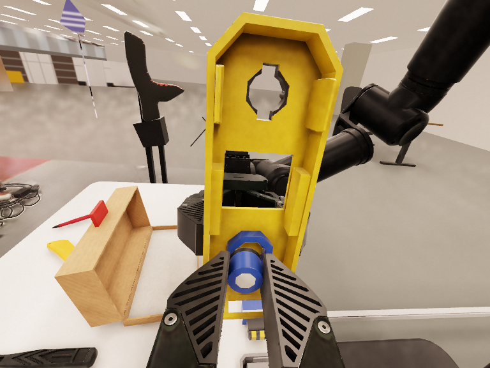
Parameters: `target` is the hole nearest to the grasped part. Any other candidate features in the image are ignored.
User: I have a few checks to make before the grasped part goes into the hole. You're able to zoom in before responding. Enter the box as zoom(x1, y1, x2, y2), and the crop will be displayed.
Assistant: zoom(190, 170, 290, 270)
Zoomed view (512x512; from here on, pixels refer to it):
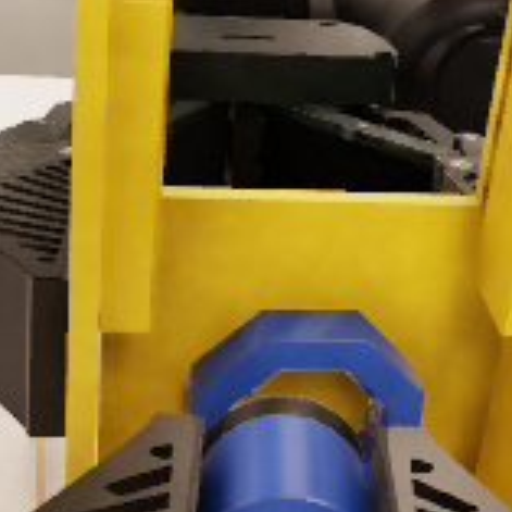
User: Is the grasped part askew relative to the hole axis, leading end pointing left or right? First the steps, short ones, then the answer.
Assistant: Leading end at [280, 449]
10 mm back along its center line: [281, 505]
If it were straight, that would be at [289, 504]
The difference has a component of 7.7 px left
At about 7.85 px/mm, that's 7.7 / 7.85 = 1.0 mm
Its back end leans asin(1.0 / 10) = 6° that way, so its leading end points right
Answer: right
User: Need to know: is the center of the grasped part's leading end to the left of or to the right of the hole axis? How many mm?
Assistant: left, 3.8 mm
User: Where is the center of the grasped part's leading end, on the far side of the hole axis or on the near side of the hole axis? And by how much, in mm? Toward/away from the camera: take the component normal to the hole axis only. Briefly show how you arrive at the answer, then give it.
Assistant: Leading end at [280, 449], hole at [305, 436]
Gap along the axis ≈ 15.7 mm
Pushed straight in, it lands at [268, 374]
Its miss has a component of 67.4 px to the near side
Scale that way ≈ 5.21 px/mm
Offset = 67.4 / 5.21 = 12.9 mm
Answer: near side, 12.9 mm
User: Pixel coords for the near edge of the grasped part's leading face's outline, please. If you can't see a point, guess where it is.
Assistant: [269, 388]
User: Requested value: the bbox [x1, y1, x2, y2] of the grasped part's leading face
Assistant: [204, 387, 357, 507]
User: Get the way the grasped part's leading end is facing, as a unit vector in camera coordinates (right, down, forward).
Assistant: [-0.02, -0.39, 0.92]
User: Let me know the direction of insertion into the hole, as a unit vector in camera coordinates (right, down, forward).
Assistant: [-0.11, -0.38, 0.92]
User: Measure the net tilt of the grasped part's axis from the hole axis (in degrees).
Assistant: 6°
